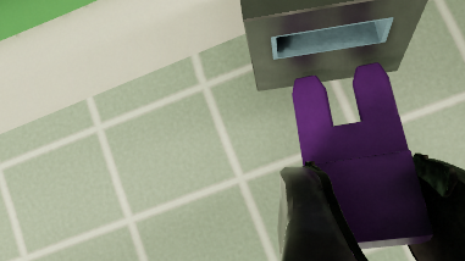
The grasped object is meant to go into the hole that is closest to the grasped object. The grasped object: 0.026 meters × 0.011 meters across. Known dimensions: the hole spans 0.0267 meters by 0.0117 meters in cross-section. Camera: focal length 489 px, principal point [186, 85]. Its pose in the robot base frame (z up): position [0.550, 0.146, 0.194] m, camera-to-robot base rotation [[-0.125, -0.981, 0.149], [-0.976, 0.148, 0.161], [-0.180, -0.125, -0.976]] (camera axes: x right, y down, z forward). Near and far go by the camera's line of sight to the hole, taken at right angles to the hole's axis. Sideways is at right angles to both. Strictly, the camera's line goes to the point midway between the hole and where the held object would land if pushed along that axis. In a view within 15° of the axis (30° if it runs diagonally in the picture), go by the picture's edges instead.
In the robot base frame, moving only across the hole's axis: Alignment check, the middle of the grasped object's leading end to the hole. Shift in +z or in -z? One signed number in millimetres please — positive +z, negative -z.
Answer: 15.9
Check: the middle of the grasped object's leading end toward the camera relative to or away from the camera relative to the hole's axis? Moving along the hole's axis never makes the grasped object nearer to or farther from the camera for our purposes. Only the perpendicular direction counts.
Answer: Away
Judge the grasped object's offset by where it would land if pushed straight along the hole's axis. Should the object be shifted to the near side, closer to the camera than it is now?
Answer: Yes
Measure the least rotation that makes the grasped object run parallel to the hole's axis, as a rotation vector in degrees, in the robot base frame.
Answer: [0, -4, 1]
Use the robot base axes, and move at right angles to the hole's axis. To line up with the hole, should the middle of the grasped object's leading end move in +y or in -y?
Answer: +y
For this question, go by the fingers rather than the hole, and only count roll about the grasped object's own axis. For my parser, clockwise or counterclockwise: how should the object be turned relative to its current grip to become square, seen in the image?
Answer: clockwise
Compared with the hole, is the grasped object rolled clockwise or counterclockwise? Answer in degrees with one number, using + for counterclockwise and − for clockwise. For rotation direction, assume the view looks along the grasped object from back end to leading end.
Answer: 8
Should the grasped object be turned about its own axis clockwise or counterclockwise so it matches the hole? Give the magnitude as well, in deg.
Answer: Clockwise, 8 deg
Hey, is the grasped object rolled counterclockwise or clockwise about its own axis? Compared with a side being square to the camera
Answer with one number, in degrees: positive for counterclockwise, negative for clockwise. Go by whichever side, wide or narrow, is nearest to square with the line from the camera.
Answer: 0
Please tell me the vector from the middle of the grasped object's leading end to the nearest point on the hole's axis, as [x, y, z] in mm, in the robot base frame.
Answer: [4.5, 2.3, 15.9]
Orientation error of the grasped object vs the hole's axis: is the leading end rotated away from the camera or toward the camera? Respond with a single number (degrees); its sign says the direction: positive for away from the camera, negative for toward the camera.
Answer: 4
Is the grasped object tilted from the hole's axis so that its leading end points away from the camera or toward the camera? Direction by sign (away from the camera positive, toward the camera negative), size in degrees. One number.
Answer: 4
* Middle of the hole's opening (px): [329, 39]
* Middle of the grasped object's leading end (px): [336, 72]
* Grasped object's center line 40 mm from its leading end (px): [366, 215]
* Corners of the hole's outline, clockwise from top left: [275, 37], [388, 19], [380, 41], [277, 57]
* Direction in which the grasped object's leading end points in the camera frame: [-0.04, -0.88, 0.46]
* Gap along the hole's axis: 2.1 mm
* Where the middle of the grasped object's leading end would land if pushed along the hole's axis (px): [334, 65]
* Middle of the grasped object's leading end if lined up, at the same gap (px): [331, 46]
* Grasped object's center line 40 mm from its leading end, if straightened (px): [367, 216]
